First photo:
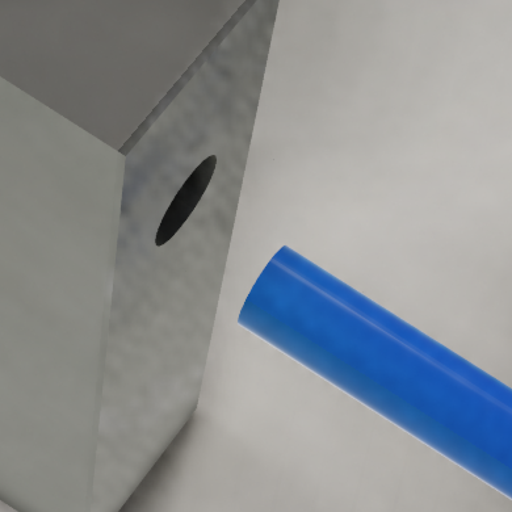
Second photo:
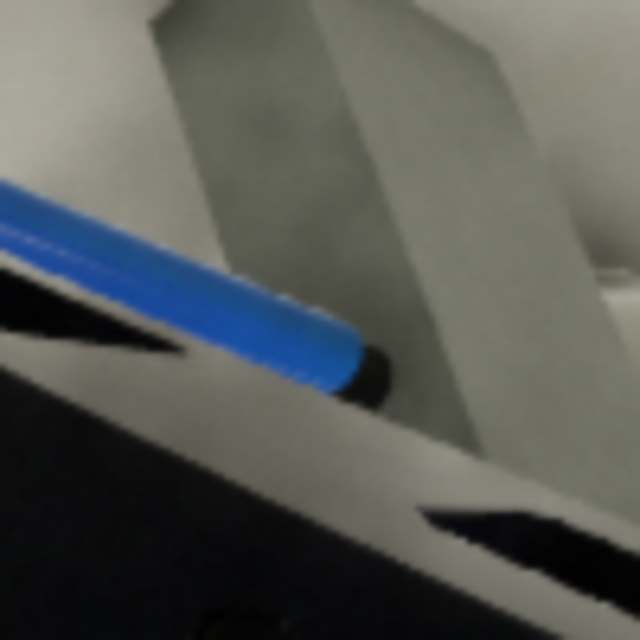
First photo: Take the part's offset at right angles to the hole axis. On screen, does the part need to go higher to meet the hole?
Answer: Yes
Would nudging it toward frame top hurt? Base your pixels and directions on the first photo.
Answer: No
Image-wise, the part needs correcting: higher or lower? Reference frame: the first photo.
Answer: Higher
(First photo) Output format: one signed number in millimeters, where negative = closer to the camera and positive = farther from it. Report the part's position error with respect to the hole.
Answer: -3
